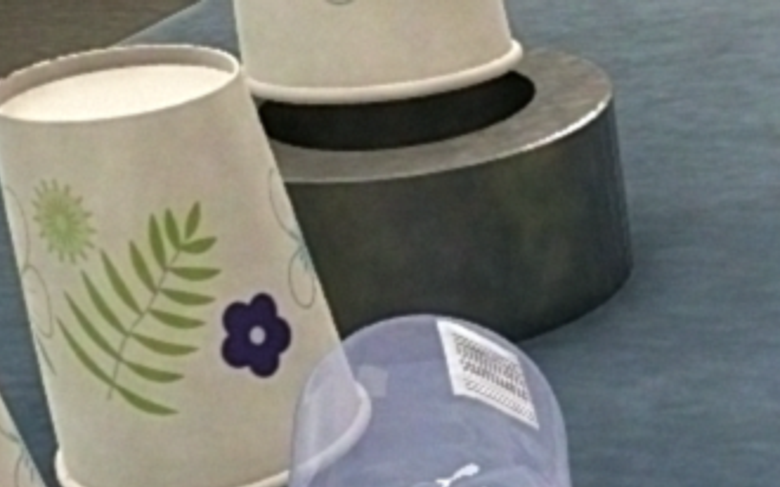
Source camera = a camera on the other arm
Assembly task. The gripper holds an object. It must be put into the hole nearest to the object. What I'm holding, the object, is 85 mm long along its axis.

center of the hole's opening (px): [391, 103]
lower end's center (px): [378, 72]
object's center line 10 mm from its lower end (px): [370, 32]
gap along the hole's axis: 9 mm
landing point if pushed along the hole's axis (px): [385, 108]
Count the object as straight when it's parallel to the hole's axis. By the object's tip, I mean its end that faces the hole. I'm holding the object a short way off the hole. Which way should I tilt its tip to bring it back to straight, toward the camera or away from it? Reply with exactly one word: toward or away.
away
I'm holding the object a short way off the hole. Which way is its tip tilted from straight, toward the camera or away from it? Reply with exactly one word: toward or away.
toward
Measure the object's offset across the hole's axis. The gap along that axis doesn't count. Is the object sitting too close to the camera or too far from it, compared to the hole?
Too close
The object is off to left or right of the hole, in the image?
Left
